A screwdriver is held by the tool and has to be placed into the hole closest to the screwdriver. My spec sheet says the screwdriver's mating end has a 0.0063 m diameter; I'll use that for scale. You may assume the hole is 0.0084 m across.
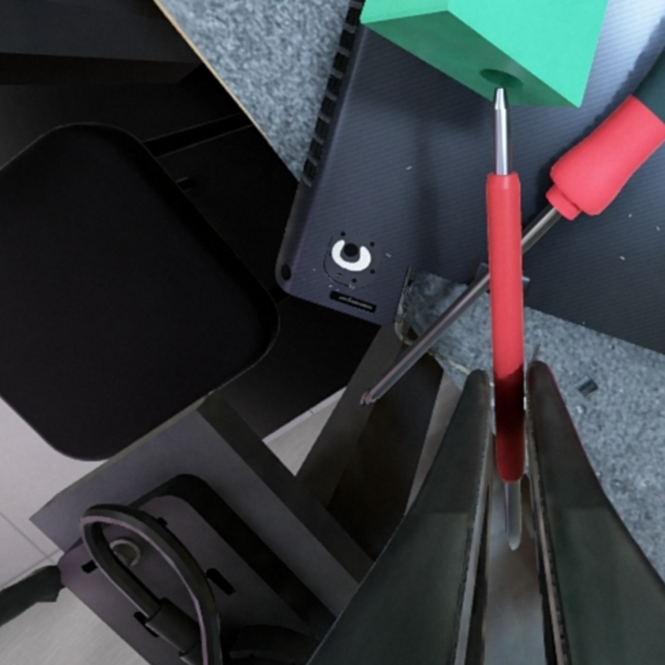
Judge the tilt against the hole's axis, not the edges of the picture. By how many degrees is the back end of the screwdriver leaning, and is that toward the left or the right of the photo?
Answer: 18°, toward the right.
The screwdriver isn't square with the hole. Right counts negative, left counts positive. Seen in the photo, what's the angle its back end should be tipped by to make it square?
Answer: 18°
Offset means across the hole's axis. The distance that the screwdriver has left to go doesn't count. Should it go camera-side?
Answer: Yes.
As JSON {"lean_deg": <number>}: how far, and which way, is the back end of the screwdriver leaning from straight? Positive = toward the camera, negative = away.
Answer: {"lean_deg": -16}
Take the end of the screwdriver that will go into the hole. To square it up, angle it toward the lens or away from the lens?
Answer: Away from the lens
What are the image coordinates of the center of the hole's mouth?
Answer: (501, 78)
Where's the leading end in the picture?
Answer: (500, 87)
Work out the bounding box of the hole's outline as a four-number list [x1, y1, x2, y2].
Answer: [479, 68, 523, 88]
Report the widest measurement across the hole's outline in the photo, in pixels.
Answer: 46 px
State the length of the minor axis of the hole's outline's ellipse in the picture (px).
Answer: 14 px
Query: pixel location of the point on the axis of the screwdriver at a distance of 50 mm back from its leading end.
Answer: (507, 331)
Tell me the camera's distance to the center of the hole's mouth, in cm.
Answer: 8.6 cm
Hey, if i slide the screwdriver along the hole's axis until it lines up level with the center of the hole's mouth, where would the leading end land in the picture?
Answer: (501, 84)
